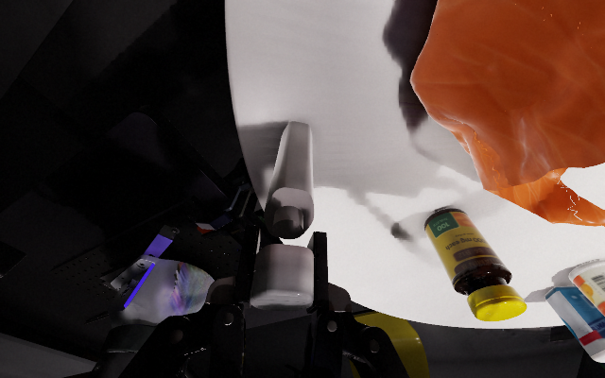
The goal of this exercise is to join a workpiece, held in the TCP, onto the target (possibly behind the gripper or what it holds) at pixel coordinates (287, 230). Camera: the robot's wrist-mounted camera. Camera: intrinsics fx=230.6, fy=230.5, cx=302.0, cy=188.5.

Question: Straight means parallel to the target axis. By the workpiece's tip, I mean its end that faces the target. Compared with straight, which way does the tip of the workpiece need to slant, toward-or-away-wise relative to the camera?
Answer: Away from the camera
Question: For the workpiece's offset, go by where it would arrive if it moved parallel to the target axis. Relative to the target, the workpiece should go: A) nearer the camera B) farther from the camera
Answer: A
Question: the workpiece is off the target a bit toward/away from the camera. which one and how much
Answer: away, 1.8 mm
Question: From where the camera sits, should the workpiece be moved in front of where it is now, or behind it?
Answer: in front
